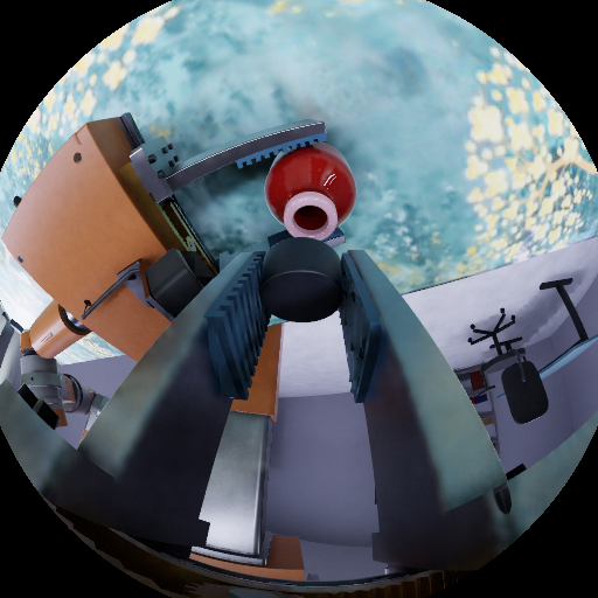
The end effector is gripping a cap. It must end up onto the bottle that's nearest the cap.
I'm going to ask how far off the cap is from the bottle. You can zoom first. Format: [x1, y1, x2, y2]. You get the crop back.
[230, 200, 410, 380]
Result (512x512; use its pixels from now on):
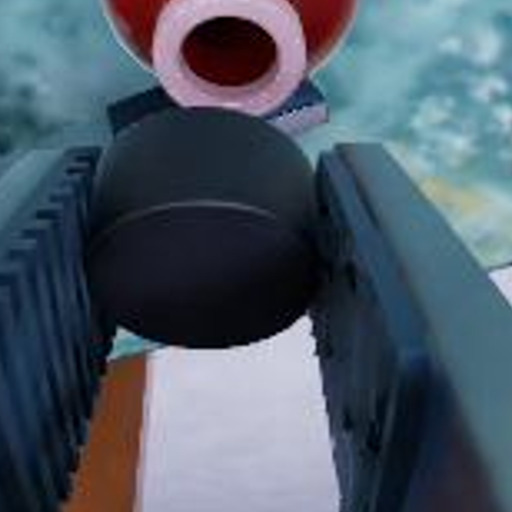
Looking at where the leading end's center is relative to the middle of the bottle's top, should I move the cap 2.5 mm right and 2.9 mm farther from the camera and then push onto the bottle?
No. That move goes the wrong way. Shift the cap 2.5 mm right and 2.9 mm closer to the camera. Then guide it straight on.
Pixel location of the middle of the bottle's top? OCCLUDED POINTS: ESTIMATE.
(228,63)
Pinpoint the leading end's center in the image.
(205,194)
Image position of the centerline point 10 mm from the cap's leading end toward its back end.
(201,259)
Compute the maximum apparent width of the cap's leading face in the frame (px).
222 px
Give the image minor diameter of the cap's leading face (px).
161 px
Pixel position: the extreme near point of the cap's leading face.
(206,103)
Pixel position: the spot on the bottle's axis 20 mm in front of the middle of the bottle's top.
(227,156)
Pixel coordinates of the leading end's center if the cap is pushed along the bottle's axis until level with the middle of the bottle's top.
(210,79)
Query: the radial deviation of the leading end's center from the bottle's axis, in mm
3.8 mm
